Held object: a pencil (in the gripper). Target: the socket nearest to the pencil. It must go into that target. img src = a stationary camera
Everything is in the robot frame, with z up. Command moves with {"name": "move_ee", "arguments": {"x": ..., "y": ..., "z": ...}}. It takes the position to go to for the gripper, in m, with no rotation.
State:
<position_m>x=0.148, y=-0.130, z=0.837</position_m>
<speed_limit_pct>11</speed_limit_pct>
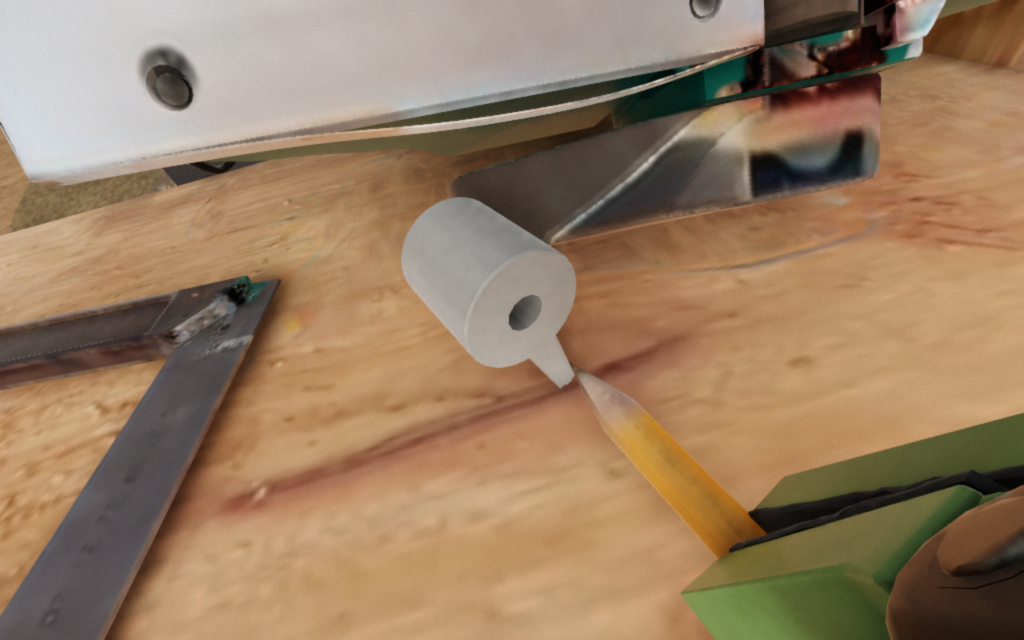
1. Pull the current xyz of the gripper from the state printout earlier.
x=0.148, y=-0.130, z=0.837
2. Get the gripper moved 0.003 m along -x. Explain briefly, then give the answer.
Now at x=0.148, y=-0.130, z=0.837
Move by x=-0.003, y=0.000, z=0.000
x: 0.148 - 0.003 = 0.145
y: -0.130 + 0.000 = -0.130
z: 0.837 + 0.000 = 0.837
Final answer: {"name": "move_ee", "arguments": {"x": 0.145, "y": -0.130, "z": 0.837}}
